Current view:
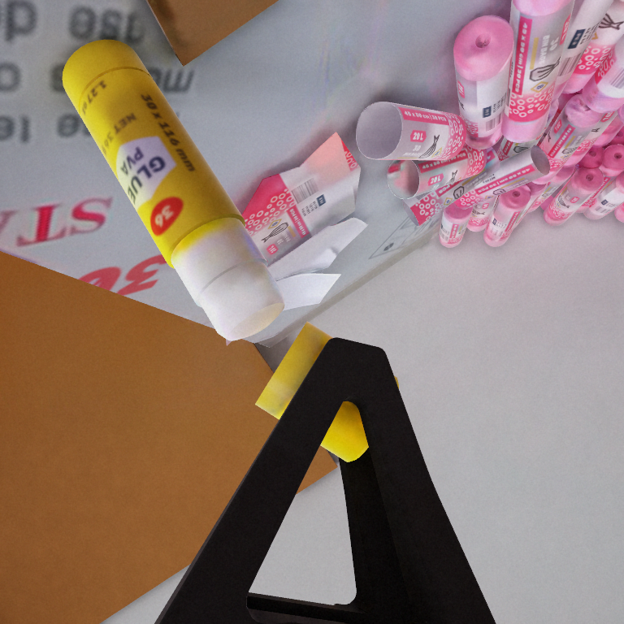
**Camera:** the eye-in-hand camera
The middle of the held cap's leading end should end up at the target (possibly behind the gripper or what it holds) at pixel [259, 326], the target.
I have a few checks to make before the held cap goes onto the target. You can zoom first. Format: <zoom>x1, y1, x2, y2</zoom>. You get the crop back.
<zoom>170, 300, 370, 500</zoom>
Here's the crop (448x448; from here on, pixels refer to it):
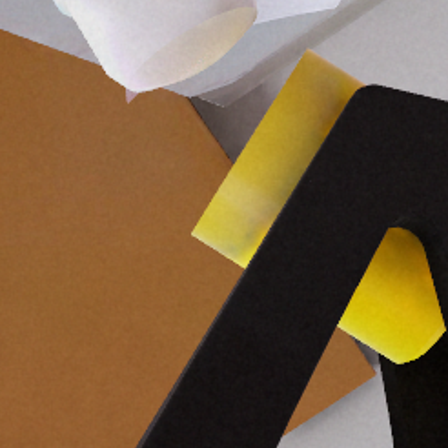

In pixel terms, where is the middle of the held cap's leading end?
[250, 140]

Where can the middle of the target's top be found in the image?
[201, 60]

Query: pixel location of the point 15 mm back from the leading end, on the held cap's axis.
[357, 207]

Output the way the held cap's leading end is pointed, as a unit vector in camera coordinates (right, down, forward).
[-0.85, -0.53, 0.01]

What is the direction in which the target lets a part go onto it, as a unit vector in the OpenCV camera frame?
[-0.54, -0.81, 0.22]

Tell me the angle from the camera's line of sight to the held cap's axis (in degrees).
90

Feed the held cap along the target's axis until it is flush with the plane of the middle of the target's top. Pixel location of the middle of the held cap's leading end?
[200, 60]

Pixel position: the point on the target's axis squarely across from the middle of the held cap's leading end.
[251, 139]

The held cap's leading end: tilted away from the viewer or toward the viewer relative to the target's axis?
Toward

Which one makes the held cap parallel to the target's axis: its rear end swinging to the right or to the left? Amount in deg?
26° left

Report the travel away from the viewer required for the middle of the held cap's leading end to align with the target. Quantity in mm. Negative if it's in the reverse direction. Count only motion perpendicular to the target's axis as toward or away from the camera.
0.1
